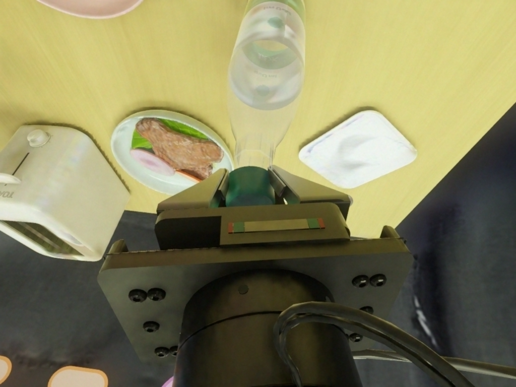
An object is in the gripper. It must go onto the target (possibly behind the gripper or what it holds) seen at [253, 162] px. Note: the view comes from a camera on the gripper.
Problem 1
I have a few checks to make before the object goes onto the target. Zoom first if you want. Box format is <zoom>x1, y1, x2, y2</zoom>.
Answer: <zoom>210, 130, 310, 230</zoom>
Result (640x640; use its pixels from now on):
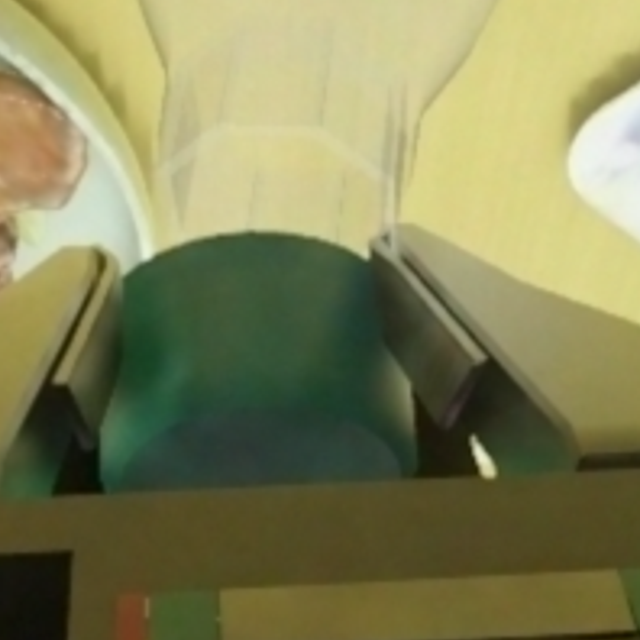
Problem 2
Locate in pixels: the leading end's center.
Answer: (253, 335)
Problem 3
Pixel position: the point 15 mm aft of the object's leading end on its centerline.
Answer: (258, 457)
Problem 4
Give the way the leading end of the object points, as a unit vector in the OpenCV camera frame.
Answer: [-0.05, -0.81, 0.59]
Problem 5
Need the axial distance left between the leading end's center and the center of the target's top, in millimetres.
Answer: 7.8 mm
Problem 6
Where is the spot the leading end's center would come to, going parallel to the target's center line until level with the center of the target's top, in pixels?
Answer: (262, 275)
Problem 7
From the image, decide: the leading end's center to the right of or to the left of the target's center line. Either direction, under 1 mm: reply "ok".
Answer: ok
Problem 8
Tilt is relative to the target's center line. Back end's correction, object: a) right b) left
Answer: b
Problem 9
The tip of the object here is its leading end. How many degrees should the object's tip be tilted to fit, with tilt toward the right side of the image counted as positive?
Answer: 9°
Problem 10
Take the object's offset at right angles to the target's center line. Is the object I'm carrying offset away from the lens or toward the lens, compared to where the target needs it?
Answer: It's offset away from the lens.
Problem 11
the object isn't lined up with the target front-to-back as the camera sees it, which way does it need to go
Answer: forward, toward the camera
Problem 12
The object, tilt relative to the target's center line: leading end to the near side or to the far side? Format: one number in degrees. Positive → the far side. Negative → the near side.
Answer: 2
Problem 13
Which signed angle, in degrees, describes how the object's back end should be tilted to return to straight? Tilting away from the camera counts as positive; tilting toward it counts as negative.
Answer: +2°
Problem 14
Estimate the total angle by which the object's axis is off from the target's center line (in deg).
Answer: 9°
